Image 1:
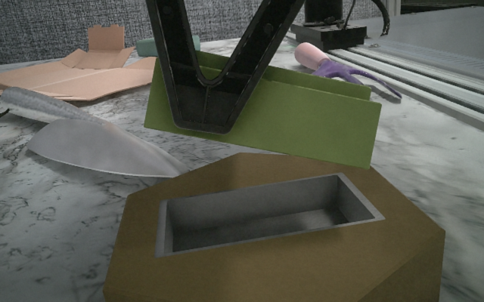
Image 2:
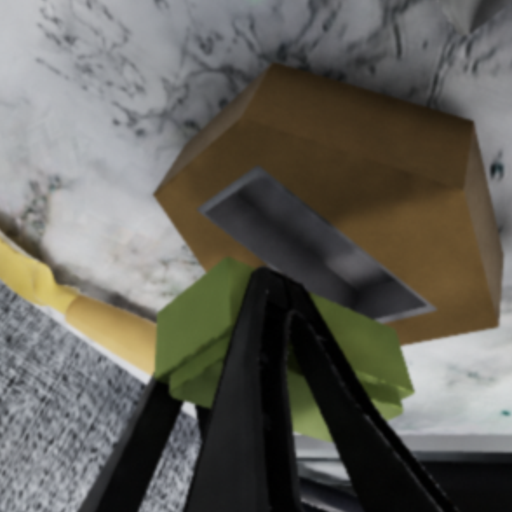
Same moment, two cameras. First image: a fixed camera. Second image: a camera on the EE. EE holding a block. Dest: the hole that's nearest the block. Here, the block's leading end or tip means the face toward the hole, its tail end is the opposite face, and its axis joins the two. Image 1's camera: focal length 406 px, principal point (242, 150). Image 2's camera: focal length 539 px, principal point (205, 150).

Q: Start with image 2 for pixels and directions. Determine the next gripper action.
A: Swing the block's tail end 25 degrees to the left and 6 degrees further from the camera, pivoting on its leading end. Turn it 4 degrees anticlockwise, as seen from its tail end. Move the block 2 mm to the right and 1 mm nearer to the camera. Then slide it straight in.
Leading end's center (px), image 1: (252, 147)
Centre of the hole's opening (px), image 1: (262, 208)
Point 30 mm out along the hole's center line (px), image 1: (254, 124)
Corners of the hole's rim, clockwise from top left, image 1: (166, 200), (336, 174), (375, 218), (163, 253)
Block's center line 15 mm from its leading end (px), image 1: (261, 99)
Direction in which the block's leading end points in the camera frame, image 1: [-0.19, 0.98, 0.03]
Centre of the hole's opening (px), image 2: (311, 257)
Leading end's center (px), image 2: (279, 320)
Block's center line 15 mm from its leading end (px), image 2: (287, 372)
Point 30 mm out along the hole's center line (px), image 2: (280, 343)
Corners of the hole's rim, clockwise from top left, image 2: (204, 212), (262, 172), (428, 305), (350, 325)
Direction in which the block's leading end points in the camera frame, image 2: [-0.03, -0.68, 0.74]
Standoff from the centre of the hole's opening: 23 mm
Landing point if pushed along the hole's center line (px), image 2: (303, 256)
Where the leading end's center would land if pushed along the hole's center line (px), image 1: (258, 212)
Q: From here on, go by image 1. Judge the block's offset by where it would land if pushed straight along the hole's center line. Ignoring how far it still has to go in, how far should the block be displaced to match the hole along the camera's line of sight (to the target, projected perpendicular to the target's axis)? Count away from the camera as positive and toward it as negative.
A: +2 mm
